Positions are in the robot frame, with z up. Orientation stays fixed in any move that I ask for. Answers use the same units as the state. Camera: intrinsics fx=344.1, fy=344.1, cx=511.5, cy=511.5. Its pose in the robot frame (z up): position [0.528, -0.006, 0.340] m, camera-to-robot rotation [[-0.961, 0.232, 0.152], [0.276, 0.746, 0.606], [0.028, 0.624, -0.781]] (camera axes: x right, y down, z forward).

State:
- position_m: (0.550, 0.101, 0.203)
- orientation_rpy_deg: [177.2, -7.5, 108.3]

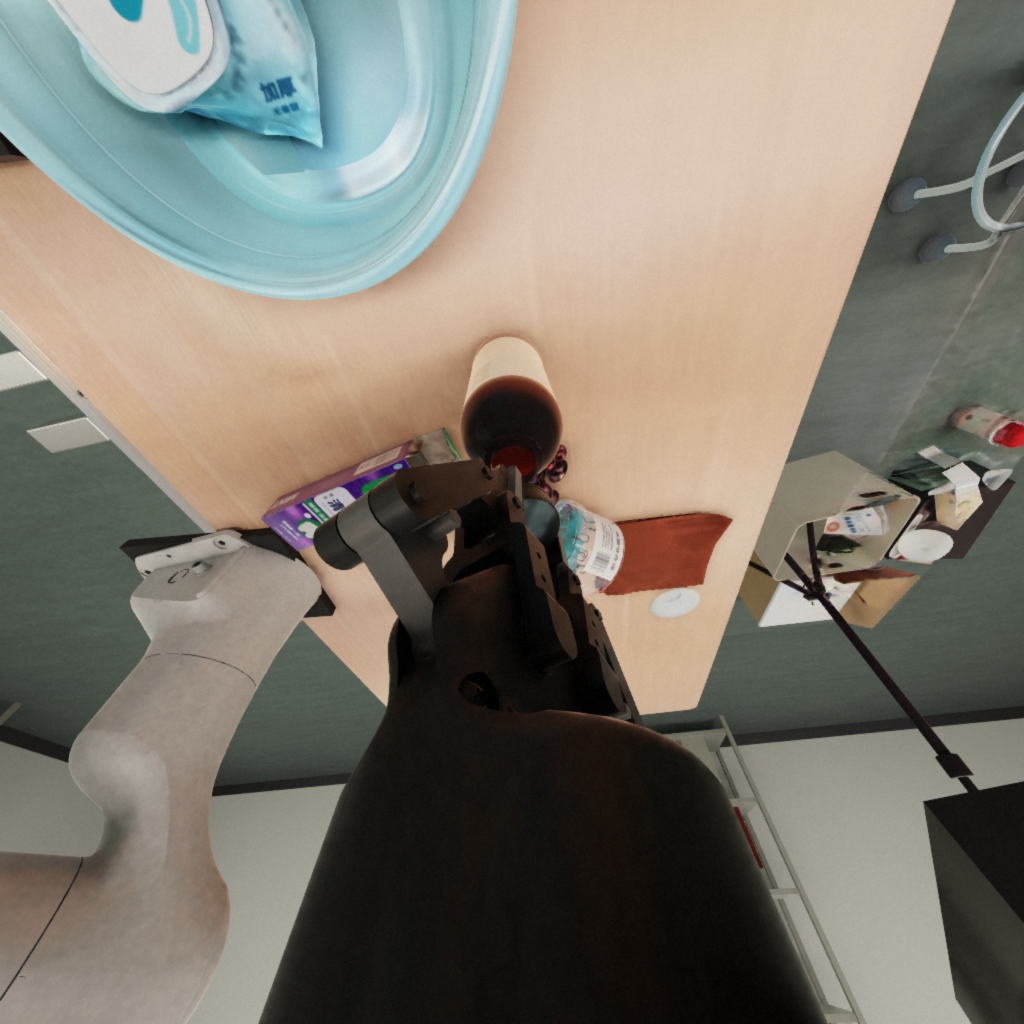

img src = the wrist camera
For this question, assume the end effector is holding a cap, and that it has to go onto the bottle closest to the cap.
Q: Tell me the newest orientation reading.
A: [177.2, -7.5, 108.3]

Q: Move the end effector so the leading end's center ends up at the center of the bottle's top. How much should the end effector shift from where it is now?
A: (0.000, -0.012, -0.031)

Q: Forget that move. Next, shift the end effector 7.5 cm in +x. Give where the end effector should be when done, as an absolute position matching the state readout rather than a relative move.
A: (0.625, 0.101, 0.203)
